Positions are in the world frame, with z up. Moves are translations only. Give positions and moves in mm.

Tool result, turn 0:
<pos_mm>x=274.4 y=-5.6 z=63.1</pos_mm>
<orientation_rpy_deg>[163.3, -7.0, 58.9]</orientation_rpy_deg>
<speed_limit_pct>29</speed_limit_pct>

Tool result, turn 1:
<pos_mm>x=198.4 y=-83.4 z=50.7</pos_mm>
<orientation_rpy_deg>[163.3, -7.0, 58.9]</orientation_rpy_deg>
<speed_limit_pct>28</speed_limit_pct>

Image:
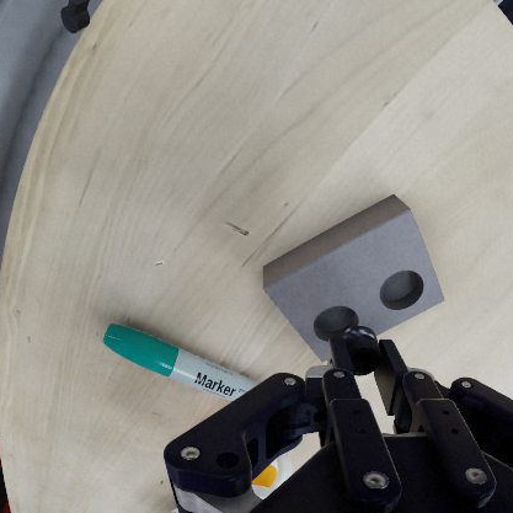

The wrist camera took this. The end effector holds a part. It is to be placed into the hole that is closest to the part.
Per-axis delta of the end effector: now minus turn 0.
x=-76.0 y=-77.8 z=-12.4
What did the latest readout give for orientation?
[163.3, -7.0, 58.9]
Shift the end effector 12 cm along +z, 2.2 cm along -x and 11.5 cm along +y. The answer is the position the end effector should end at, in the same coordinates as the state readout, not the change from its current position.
x=176.4 y=31.6 z=170.7
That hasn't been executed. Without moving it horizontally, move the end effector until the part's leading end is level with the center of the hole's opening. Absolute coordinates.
x=198.4 y=-83.4 z=34.2
